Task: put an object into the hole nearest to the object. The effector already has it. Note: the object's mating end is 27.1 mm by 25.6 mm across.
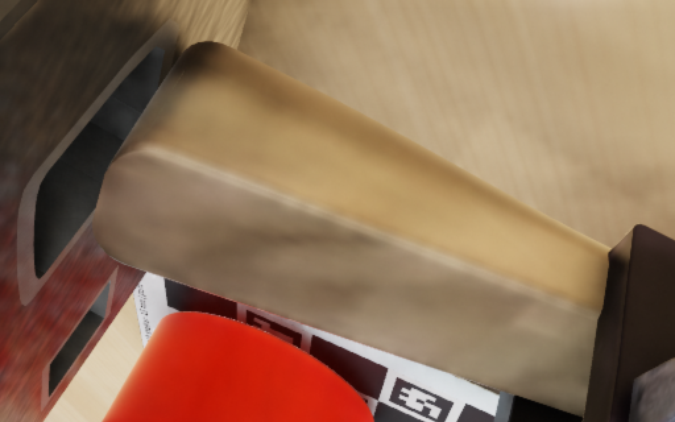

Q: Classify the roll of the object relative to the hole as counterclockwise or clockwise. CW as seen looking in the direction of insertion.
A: clockwise

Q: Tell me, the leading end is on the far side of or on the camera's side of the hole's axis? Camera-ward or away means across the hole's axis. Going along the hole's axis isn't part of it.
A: far side

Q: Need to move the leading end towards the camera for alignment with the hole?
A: yes

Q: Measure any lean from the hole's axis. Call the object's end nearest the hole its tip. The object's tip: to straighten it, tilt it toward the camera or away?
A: Away, by 3°.

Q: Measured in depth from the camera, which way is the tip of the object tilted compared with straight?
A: Toward the camera

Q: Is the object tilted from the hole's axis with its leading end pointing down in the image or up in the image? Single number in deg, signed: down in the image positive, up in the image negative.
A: 3

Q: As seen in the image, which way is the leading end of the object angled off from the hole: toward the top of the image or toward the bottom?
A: bottom

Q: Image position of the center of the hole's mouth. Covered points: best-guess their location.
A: (99, 160)

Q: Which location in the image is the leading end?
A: (136, 129)

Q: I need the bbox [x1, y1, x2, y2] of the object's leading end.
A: [82, 39, 188, 223]

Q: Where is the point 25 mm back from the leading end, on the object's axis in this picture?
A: (305, 216)

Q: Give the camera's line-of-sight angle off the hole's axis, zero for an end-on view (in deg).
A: 77

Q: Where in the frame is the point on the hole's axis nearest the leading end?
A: (107, 164)

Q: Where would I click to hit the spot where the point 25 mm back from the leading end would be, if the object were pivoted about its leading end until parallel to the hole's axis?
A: (301, 224)

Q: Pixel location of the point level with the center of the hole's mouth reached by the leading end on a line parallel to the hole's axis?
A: (129, 125)
